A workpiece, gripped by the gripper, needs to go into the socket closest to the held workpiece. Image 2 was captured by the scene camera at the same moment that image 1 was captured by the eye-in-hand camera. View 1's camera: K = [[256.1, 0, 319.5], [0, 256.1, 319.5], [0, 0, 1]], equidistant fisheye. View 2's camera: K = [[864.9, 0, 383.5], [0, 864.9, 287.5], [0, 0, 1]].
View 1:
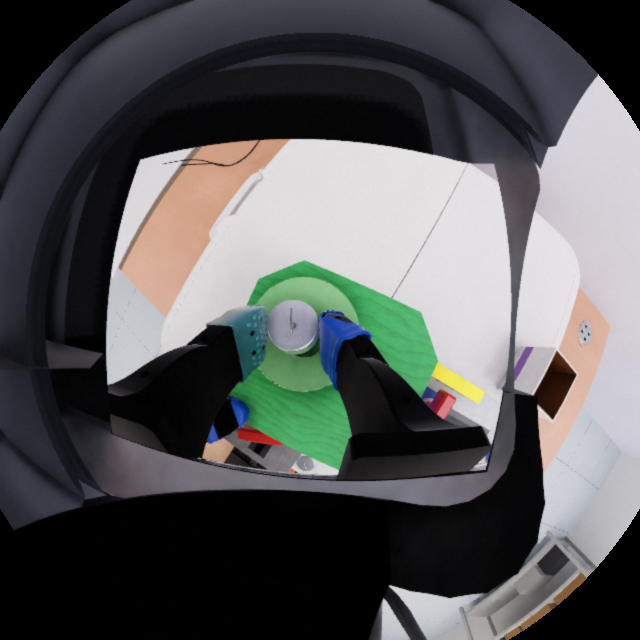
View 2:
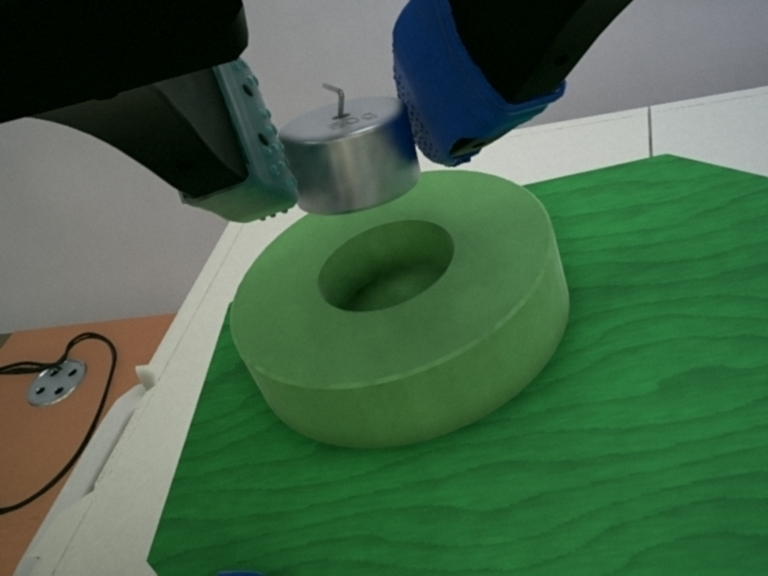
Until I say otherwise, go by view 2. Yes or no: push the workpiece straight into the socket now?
No. Tilt the workpiece's tail end 7° left and 10° to the near side, pivoting on its leading end. Then guide it straight in.
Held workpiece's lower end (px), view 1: (295, 330)
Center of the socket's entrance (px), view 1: (300, 334)
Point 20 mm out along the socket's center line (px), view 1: (292, 333)
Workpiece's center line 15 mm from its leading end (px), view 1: (292, 324)
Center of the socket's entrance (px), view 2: (384, 263)
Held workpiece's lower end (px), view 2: (359, 190)
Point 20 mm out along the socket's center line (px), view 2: (352, 181)
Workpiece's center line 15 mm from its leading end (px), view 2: (340, 115)
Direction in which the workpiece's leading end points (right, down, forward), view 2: [0.22, 0.87, 0.43]
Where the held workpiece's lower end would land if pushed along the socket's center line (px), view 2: (386, 258)
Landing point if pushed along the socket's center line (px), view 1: (302, 331)
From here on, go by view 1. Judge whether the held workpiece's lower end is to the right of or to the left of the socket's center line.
Right
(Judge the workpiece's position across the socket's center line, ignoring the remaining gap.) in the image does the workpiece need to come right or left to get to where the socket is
left
